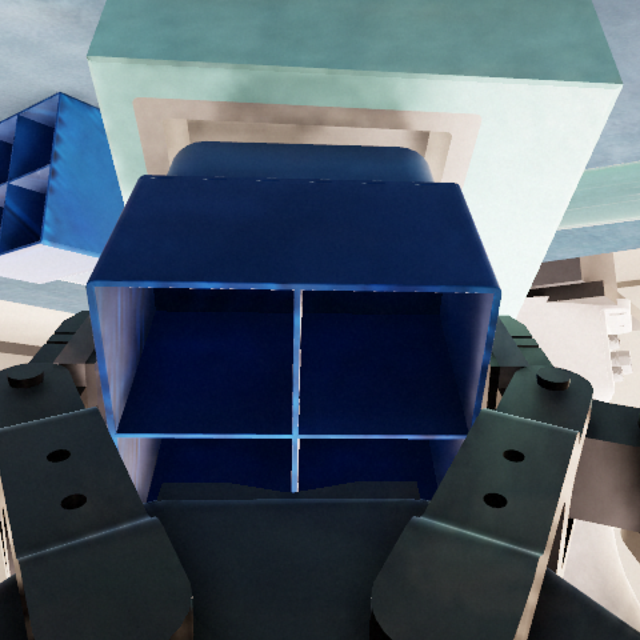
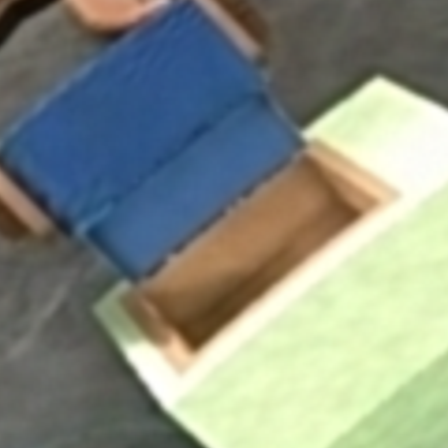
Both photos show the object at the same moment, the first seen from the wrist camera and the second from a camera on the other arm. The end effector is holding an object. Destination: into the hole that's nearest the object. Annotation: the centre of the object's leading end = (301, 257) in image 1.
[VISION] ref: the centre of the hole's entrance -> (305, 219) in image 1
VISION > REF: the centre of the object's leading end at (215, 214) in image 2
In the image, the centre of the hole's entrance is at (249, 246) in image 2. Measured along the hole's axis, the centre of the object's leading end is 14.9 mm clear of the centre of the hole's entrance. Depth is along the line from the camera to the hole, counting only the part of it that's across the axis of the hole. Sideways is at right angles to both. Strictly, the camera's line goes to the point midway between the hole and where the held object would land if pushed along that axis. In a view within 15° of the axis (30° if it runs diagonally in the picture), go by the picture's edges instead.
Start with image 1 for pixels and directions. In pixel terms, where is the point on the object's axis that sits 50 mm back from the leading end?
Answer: (296, 398)

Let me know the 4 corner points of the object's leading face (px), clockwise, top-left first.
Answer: (167, 139), (435, 146), (411, 355), (184, 352)

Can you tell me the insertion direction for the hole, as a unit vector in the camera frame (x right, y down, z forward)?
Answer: [0.00, -0.77, 0.63]

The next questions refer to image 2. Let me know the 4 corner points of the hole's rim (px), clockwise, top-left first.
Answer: (134, 291), (304, 151), (382, 202), (190, 358)

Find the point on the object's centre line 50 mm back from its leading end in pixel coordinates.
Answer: (107, 101)

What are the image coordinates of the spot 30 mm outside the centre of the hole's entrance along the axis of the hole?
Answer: (190, 183)

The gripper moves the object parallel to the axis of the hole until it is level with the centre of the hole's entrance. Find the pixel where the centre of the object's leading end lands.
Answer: (244, 245)

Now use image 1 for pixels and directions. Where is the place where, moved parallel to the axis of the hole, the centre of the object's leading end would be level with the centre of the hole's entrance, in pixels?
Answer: (303, 210)

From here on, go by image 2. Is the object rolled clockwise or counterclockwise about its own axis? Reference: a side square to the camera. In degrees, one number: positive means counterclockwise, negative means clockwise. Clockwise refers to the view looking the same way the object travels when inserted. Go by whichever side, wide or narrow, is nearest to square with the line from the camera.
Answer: 3

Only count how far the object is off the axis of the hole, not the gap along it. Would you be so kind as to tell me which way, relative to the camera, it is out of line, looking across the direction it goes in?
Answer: Away from the camera

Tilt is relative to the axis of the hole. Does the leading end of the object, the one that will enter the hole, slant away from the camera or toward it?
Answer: toward

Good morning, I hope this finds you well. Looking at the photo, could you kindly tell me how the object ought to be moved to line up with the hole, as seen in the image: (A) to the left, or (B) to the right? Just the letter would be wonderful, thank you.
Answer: B

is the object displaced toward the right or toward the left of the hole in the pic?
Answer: toward the left

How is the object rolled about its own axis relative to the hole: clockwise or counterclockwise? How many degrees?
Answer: Counterclockwise, 1 degree

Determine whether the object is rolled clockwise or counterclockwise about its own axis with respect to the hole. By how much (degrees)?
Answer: Counterclockwise, 1 degree

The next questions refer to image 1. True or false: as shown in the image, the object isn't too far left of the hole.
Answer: False

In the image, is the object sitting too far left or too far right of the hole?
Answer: Left

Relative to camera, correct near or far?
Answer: Far

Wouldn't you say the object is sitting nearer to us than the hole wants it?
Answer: Yes
